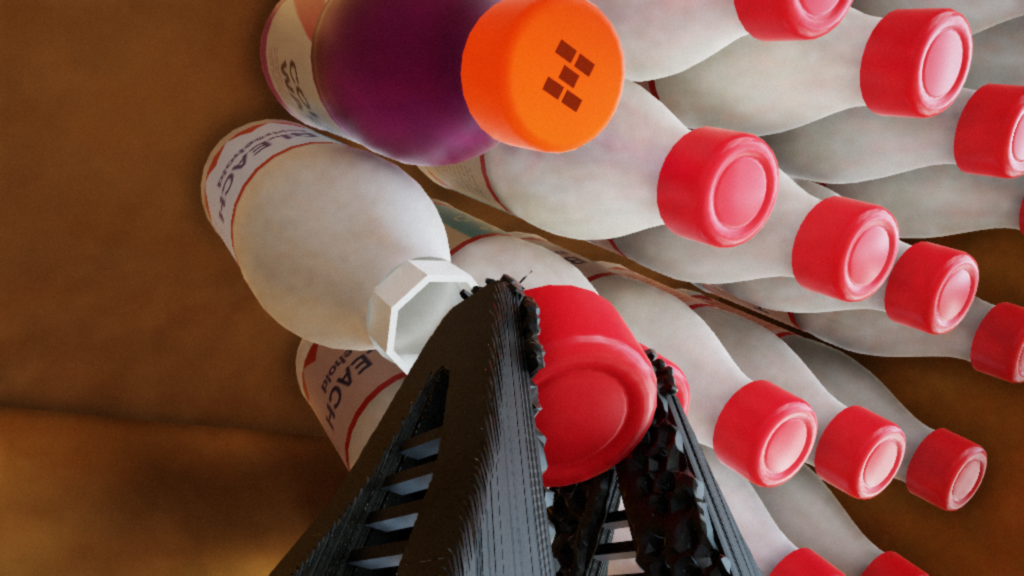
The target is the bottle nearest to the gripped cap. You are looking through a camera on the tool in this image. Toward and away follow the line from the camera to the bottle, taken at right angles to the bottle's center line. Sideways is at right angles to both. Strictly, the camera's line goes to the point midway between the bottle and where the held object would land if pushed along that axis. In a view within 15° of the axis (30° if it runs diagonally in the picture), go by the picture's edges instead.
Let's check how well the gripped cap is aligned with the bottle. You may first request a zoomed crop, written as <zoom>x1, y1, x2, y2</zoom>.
<zoom>240, 136, 680, 576</zoom>
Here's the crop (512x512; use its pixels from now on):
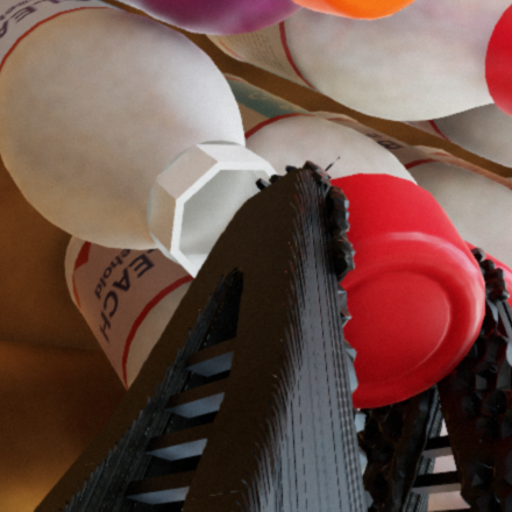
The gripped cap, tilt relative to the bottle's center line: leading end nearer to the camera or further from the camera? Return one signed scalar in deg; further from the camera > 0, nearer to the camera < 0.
3
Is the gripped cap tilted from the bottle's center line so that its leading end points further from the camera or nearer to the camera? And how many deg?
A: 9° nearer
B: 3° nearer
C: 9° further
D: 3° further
D
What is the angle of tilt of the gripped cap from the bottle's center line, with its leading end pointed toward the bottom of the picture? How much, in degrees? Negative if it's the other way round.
-18
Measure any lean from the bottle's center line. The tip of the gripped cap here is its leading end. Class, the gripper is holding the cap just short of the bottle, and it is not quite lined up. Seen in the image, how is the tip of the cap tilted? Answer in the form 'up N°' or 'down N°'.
up 18°
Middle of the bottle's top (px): (235, 224)
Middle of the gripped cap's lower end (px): (353, 264)
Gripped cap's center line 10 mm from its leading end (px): (374, 309)
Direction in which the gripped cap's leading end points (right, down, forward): [-0.24, -0.49, 0.84]
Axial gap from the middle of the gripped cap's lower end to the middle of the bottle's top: 31.1 mm
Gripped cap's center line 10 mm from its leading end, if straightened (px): (394, 293)
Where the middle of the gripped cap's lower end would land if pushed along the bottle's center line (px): (257, 195)
